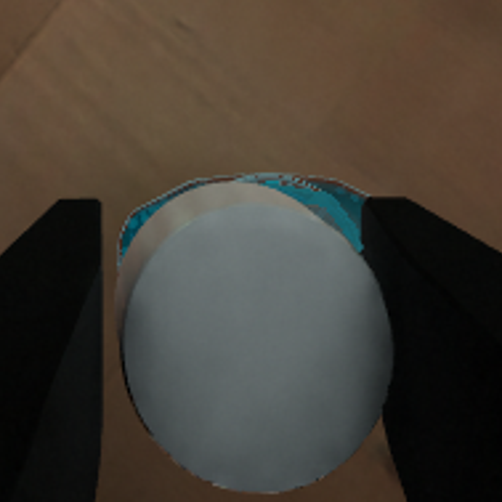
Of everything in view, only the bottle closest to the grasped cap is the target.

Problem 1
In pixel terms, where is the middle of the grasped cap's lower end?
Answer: (234, 306)

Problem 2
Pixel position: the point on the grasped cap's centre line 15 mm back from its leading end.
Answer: (253, 337)

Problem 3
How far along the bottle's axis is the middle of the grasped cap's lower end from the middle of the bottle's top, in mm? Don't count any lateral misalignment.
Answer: Hard to tell when looking along the axis: probably 0 to 9 mm. A look from the side would help.

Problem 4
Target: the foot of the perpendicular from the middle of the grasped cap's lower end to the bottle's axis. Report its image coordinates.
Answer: (291, 275)

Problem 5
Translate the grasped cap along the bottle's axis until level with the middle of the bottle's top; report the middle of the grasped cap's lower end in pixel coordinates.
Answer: (232, 302)

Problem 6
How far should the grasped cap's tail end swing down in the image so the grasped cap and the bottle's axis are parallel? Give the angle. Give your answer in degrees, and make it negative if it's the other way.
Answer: -5

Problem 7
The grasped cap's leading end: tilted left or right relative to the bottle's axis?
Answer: Left

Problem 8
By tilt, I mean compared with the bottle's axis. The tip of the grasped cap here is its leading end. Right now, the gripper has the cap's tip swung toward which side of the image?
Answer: Left

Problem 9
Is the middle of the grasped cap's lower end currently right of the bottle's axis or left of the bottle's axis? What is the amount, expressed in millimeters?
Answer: Left, 5.5 mm

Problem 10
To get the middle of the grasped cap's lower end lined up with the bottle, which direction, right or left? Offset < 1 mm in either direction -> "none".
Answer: Right

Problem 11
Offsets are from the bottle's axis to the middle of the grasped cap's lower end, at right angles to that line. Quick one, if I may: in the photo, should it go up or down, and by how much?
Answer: Up, 2.8 mm
